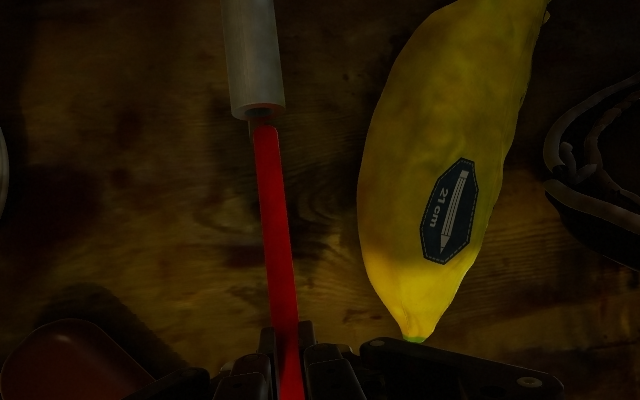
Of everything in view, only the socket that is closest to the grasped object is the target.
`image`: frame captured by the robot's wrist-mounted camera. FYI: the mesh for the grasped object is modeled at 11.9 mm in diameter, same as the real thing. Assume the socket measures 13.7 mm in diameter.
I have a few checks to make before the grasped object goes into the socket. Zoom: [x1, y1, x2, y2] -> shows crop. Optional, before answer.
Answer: [180, 80, 330, 230]
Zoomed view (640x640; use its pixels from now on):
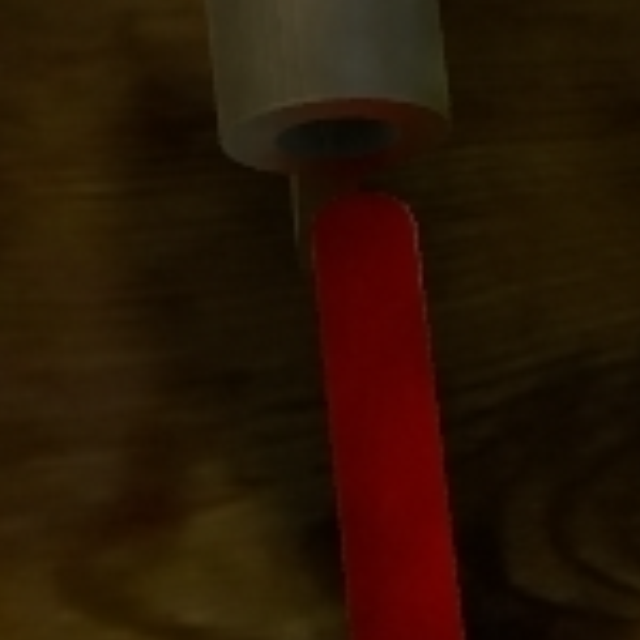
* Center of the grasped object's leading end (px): (361, 207)
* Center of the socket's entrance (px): (337, 138)
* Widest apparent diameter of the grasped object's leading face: 97 px
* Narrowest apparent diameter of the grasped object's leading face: 43 px
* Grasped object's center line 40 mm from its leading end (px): (396, 536)
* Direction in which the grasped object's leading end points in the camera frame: [-0.13, -0.95, 0.27]
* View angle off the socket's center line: 71.3°
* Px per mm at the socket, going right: 9.2

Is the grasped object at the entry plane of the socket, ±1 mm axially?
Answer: No
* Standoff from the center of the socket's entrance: 4.0 mm
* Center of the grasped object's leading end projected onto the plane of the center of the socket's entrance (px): (357, 174)

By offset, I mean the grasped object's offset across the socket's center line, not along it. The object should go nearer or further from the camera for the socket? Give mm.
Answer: Nearer, 13.1 mm.

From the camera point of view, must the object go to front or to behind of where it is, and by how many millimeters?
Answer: To front, 13.1 mm

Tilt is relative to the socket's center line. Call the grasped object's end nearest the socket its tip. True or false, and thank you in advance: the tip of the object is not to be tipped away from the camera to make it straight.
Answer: True

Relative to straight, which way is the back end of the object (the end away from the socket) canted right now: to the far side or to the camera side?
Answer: Camera side

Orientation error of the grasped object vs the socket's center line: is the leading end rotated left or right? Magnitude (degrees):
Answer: Right, 0.3°
